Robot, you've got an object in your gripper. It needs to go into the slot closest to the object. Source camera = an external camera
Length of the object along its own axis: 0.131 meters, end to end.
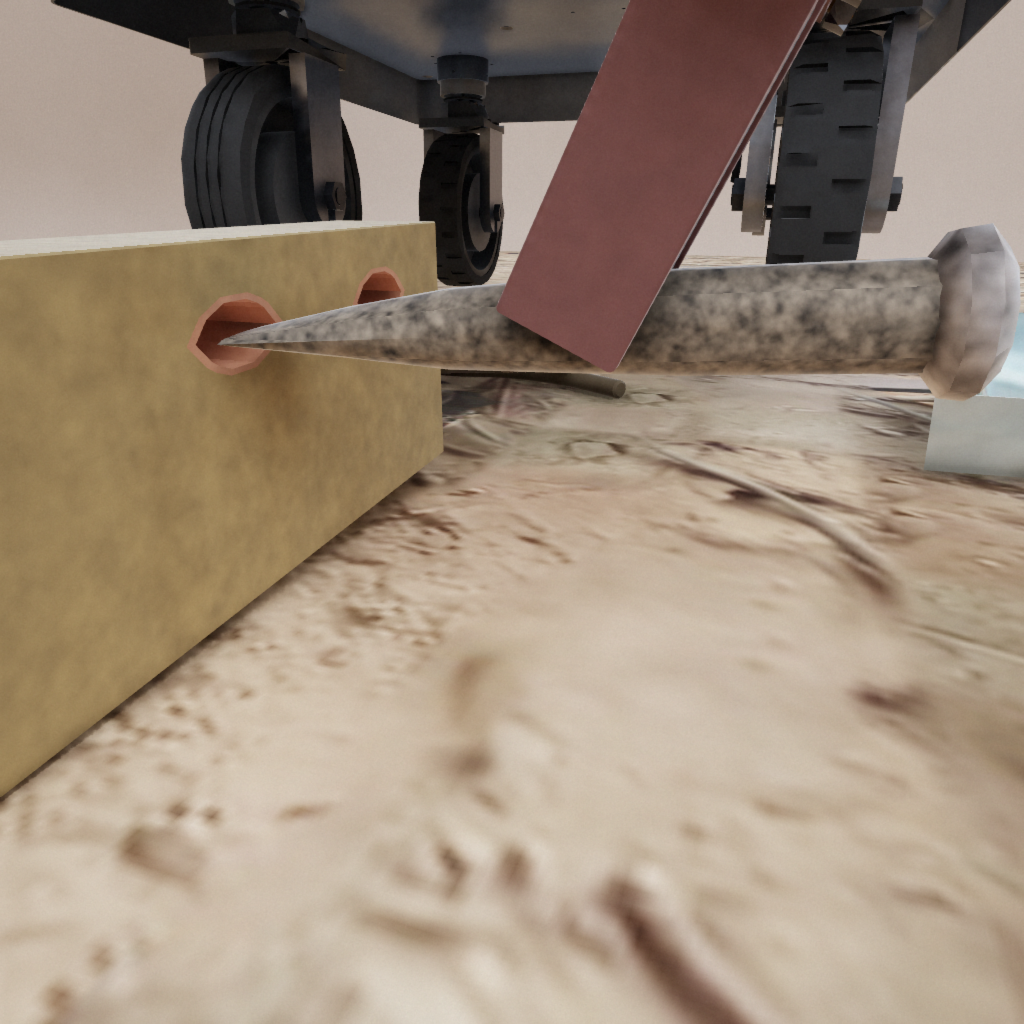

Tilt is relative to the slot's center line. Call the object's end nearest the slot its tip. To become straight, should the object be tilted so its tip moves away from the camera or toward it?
It should be tilted so its tip moves away from the camera.
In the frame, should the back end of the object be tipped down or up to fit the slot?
down
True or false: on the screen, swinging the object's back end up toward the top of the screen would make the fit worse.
True
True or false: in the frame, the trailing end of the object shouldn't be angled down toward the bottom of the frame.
False
